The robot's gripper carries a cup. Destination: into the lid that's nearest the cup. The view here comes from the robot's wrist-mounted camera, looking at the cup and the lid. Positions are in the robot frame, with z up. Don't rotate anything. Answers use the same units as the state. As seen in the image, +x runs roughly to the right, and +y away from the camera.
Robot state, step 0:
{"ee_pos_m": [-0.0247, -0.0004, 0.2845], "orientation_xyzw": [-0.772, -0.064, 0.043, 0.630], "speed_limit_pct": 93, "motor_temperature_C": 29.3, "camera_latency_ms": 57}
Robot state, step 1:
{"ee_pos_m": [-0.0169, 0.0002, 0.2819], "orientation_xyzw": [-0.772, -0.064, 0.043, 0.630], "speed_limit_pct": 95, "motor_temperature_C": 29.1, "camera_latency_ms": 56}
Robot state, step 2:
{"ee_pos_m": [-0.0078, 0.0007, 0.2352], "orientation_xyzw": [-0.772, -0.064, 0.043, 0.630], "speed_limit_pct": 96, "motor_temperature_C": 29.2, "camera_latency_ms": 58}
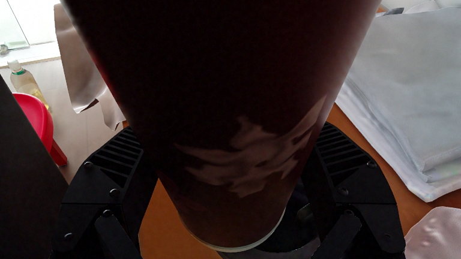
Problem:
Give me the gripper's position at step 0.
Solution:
[-0.0247, -0.0004, 0.2845]

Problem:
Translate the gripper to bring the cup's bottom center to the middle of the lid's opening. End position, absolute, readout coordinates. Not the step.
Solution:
[0.0178, 0.0103, 0.2279]

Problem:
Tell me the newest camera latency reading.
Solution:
58 ms

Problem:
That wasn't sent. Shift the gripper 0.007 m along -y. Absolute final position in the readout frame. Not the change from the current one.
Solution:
[-0.0078, -0.0063, 0.2352]
